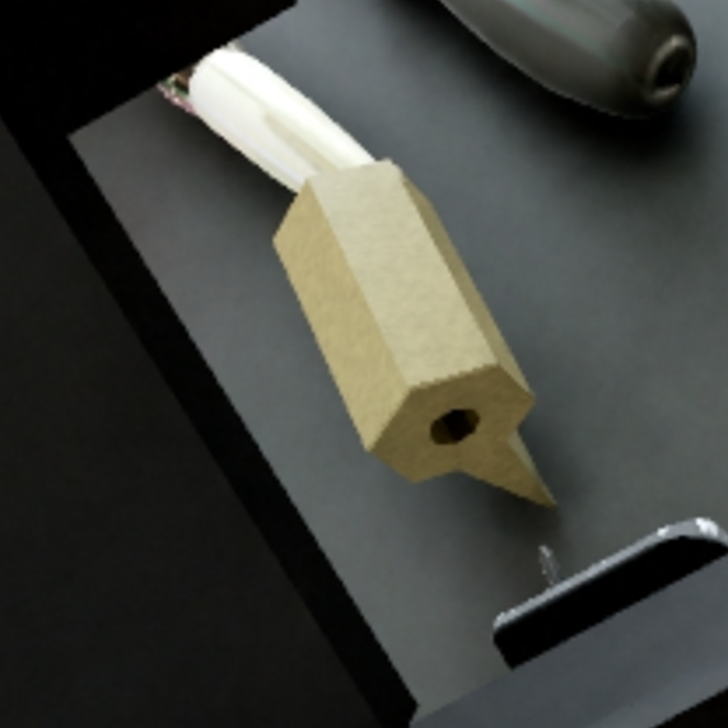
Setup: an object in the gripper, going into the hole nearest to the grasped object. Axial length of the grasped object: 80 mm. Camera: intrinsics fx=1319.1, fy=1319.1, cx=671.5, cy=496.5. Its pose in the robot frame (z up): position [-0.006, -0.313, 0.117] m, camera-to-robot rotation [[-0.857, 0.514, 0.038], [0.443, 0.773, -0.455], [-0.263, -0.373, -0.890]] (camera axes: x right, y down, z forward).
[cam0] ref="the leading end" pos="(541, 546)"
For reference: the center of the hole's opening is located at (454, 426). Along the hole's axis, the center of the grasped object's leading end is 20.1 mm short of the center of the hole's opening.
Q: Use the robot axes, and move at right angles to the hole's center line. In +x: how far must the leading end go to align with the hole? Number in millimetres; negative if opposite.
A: 2
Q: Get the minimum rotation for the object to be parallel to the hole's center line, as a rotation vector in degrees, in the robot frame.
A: [-6, 0, 1]
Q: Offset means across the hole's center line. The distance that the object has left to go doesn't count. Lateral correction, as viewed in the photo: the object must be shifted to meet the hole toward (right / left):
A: Left
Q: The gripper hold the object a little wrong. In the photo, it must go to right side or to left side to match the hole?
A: Left side
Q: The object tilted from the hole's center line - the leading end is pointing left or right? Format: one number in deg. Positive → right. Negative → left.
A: 2.3
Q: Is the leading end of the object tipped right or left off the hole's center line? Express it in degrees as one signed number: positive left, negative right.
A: -2.3
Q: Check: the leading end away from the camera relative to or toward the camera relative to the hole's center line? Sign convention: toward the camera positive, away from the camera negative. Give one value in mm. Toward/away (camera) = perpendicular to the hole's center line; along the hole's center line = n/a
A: -8
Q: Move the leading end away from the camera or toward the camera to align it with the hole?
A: toward
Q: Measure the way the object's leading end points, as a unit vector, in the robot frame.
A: [-0.02, -0.99, -0.10]
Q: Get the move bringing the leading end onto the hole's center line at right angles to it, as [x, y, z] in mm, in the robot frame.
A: [2.2, 0.0, 8.4]
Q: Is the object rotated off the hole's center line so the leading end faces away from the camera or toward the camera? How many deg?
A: away, 5.4°
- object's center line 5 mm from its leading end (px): (553, 572)
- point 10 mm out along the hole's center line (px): (479, 478)
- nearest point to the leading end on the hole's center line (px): (507, 534)
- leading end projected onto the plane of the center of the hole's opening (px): (489, 442)
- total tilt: 5.8°
